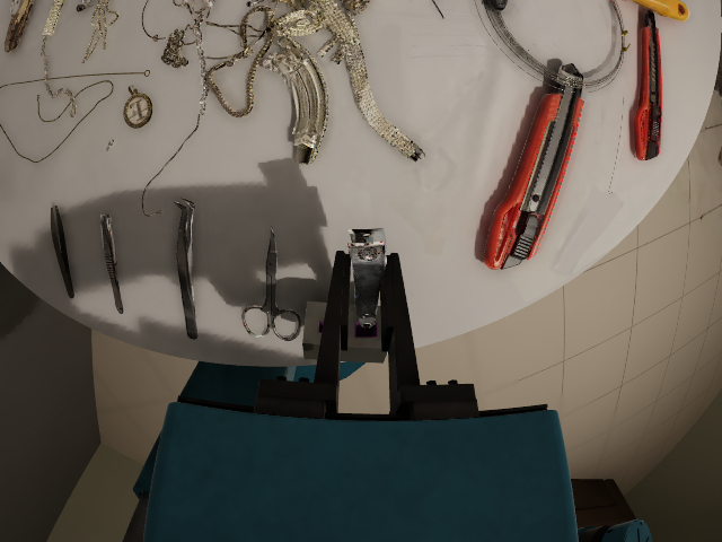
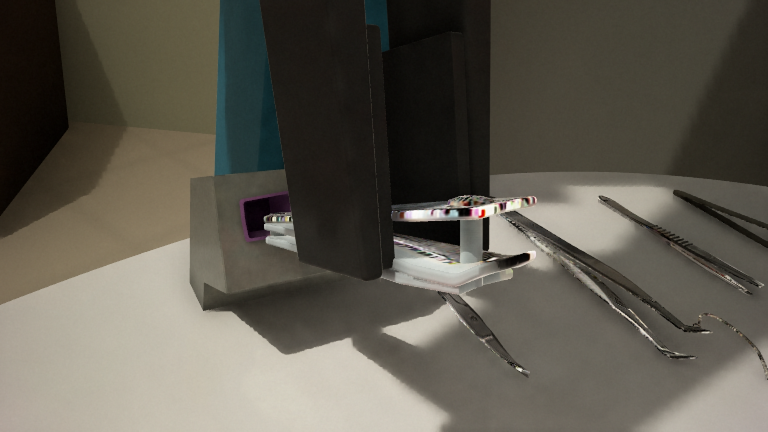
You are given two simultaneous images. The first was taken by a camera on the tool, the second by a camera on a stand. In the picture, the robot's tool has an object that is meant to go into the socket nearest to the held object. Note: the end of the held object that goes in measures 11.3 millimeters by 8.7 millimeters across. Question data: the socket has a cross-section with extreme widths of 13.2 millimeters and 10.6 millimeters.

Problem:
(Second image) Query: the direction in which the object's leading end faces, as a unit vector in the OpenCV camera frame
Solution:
[-0.62, -0.03, 0.78]
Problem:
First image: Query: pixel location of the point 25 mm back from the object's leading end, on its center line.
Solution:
[367, 300]
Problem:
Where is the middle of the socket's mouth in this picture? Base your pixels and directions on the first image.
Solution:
[366, 329]
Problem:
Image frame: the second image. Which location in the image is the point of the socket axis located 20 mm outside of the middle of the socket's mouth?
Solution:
[299, 218]
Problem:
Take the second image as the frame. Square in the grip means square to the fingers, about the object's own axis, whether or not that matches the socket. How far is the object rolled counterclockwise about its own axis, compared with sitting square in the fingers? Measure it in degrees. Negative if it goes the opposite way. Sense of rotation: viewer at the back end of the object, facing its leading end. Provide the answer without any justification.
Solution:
-2
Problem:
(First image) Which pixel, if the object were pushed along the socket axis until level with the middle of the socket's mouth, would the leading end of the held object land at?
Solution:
[366, 325]
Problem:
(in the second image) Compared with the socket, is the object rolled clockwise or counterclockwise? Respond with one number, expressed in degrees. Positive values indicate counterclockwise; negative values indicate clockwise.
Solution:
-3
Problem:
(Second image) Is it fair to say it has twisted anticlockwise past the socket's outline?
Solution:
No
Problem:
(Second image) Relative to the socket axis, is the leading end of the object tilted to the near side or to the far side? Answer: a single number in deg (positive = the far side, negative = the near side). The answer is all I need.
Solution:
-6
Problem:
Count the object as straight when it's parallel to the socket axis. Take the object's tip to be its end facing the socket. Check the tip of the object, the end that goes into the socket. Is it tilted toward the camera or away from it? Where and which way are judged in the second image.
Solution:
Toward the camera
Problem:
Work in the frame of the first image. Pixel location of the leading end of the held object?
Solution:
[366, 323]
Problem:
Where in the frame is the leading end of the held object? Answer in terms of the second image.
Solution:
[273, 226]
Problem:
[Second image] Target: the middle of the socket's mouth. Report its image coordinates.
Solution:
[268, 215]
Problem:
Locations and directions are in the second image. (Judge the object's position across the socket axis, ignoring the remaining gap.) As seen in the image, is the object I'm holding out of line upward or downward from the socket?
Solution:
downward
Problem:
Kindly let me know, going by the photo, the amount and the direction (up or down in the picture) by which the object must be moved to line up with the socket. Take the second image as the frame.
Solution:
Up, 2.8 mm
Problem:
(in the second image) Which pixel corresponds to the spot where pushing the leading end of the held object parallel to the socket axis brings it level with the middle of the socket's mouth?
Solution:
[270, 226]
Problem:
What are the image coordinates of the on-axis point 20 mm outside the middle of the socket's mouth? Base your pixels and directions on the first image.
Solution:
[370, 312]
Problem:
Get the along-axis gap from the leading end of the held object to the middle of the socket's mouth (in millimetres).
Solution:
2.7
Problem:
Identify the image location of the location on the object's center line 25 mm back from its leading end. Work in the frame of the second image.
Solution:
[324, 231]
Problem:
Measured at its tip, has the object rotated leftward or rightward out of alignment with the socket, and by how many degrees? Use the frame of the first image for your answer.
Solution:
Rightward, 6°
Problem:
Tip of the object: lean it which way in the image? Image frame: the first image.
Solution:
Left
